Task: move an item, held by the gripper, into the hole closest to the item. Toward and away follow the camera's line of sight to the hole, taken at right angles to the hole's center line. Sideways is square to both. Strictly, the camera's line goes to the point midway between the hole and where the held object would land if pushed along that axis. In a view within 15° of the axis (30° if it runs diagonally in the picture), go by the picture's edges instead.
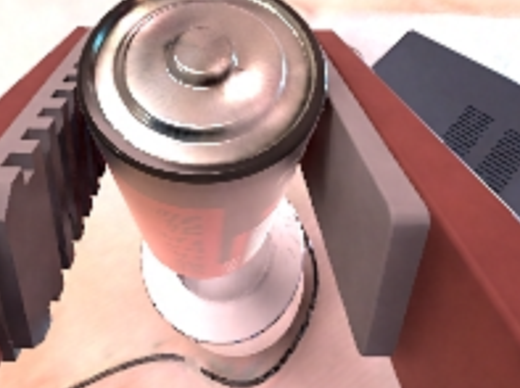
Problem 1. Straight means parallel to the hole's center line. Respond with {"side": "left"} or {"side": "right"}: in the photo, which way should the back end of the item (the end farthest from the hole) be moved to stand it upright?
{"side": "left"}
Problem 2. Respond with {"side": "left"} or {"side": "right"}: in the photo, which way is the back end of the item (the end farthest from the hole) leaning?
{"side": "right"}
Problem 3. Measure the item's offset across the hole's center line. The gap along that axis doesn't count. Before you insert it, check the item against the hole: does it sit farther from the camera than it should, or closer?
Closer
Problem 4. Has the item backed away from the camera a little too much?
No
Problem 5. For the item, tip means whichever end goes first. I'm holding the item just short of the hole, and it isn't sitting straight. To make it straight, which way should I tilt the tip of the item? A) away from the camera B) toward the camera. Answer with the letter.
B
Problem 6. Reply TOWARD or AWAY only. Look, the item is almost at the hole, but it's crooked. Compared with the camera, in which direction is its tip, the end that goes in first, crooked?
AWAY
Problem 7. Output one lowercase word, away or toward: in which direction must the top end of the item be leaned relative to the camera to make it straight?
away
